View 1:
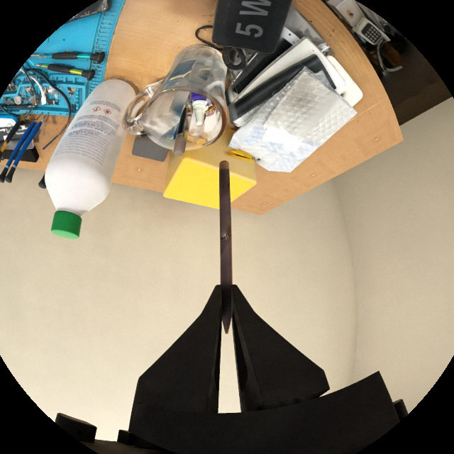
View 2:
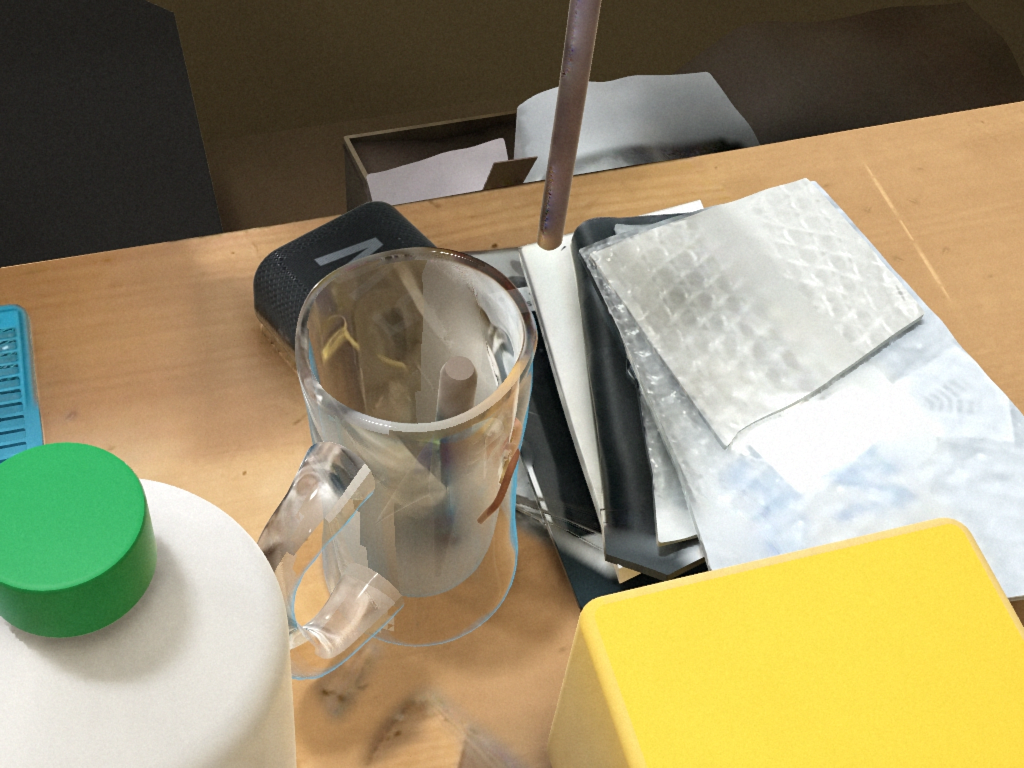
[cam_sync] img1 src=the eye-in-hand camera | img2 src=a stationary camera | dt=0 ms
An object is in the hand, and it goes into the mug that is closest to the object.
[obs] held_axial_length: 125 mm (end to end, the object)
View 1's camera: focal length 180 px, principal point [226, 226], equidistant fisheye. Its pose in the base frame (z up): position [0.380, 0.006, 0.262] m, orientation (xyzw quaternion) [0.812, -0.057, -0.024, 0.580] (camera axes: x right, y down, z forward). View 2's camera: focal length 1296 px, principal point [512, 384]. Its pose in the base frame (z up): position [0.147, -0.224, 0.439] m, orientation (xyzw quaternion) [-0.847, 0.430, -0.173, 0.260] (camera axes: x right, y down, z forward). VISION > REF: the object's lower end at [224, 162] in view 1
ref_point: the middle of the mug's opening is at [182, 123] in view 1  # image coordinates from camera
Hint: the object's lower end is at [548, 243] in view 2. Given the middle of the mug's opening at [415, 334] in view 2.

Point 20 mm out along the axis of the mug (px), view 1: [179, 139]
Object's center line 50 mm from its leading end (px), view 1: [225, 220]
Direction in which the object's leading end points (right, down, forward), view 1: [-0.02, -0.95, 0.31]
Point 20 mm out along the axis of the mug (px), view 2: [416, 290]
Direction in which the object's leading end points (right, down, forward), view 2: [-0.07, 0.58, 0.81]
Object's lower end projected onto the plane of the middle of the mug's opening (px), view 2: [539, 309]
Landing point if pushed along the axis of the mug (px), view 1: [223, 138]
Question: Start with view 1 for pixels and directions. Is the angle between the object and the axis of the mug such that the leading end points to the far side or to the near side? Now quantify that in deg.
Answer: Near side, 1 degree
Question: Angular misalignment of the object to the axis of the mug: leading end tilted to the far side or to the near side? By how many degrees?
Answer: Near side, 1 degree
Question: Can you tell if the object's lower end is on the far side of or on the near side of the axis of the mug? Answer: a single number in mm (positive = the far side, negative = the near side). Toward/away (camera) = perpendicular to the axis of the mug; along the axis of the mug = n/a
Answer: 14
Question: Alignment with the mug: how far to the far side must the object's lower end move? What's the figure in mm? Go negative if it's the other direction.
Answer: -14
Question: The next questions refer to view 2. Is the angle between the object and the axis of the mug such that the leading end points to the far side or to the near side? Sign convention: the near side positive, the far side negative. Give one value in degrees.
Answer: -1
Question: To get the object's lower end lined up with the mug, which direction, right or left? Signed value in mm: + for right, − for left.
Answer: -36
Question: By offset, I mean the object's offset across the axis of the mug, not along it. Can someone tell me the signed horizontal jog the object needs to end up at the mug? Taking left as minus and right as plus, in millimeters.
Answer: -36 mm
